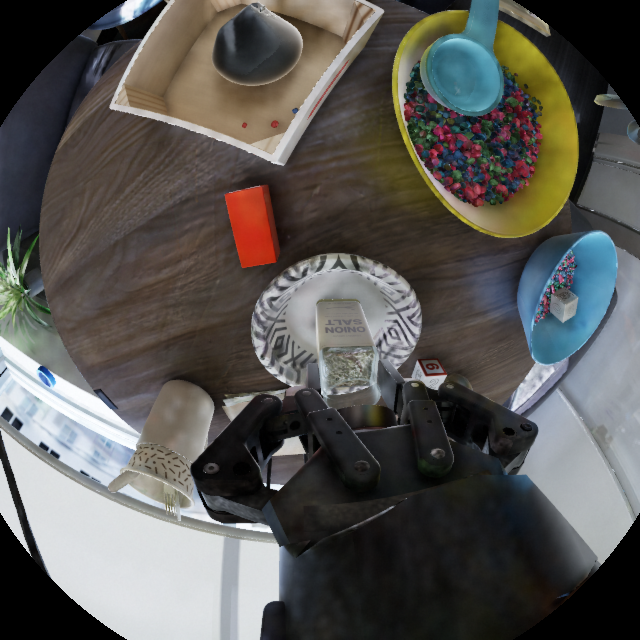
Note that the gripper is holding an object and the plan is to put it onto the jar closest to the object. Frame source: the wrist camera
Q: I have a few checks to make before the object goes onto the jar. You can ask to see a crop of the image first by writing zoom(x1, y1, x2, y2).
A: zoom(290, 330, 430, 470)
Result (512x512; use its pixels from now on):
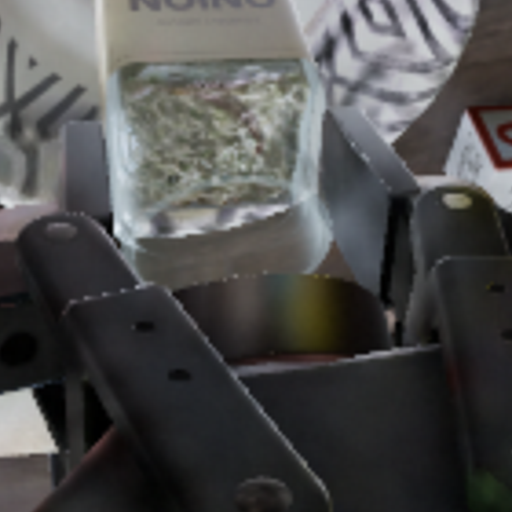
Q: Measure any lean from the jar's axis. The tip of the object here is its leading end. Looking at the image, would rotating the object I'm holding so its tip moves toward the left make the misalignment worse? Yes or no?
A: No
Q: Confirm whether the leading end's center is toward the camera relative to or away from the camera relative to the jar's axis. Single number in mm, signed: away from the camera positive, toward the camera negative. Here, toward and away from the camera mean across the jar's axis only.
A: -10.9
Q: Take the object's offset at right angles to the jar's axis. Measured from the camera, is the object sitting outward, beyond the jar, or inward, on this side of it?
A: Inward
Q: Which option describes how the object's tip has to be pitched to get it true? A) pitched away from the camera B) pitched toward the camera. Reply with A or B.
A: A
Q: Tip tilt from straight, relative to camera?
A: 9° toward the camera.
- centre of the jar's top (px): (229, 248)
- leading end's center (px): (244, 340)
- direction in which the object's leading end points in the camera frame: [-0.04, -0.67, 0.74]
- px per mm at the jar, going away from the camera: 3.4
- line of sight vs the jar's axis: 51°
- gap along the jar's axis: 27.8 mm
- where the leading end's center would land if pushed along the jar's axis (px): (220, 210)
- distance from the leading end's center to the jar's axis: 10.9 mm
